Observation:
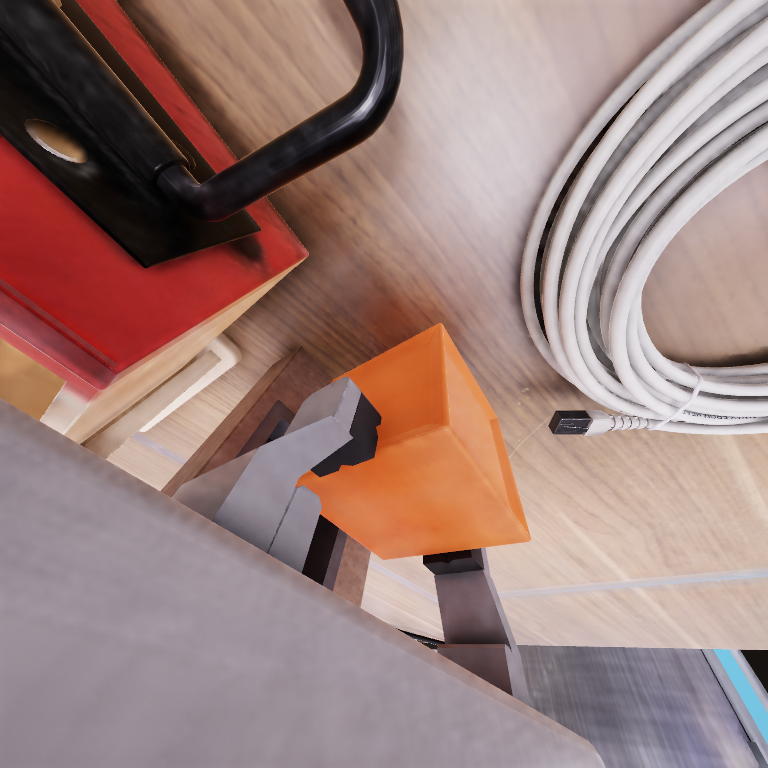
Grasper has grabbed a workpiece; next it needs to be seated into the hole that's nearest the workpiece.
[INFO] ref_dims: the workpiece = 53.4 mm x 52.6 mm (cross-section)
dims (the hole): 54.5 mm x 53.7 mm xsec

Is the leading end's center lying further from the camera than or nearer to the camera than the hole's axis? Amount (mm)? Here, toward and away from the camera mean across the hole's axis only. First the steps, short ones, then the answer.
Leading end at (354, 463), hole at (298, 500)
Gap along the axis ≈ 30.8 mm
Pushed straight in, it lands at (304, 479)
Its miss has a component of 9.3 px further from the camera
Scale that way ≈ 1.81 px/mm
Offset = 9.3 / 1.81 = 5.1 mm
So: further, 5.1 mm
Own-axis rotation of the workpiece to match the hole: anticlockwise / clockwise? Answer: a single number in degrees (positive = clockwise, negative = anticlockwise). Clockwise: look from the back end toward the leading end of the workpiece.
1
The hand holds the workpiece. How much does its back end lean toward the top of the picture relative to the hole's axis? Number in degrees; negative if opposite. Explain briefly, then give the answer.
Leading end at (354, 463)
50 mm back along its center line: (470, 424)
If it were straight, that would be at (470, 427)
The difference has a component of 2.9 px toward the top of the picture
At about 3.13 px/mm, that's 2.9 / 3.13 = 0.9 mm
Its back end leans asin(0.9 / 50) = 1° that way, so its leading end points toward the bottom of the picture
So: 1
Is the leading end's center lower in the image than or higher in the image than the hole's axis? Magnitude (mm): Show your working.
Leading end at (354, 463), hole at (298, 500)
Gap along the axis ≈ 30.8 mm
Pushed straight in, it lands at (304, 479)
Its miss has a component of 19.3 px toward the top of the picture
Scale that way ≈ 2.32 px/mm
Offset = 19.3 / 2.32 = 8.3 mm
So: higher, 8.3 mm
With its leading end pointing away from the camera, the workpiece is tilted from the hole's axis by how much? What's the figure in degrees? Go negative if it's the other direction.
-1
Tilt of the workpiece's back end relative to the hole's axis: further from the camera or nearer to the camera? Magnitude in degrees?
further, 1 degree
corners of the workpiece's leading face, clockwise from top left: (331, 379), (396, 451), (382, 561), (278, 485)
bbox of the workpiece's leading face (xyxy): [278, 379, 396, 561]
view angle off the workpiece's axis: 53 degrees
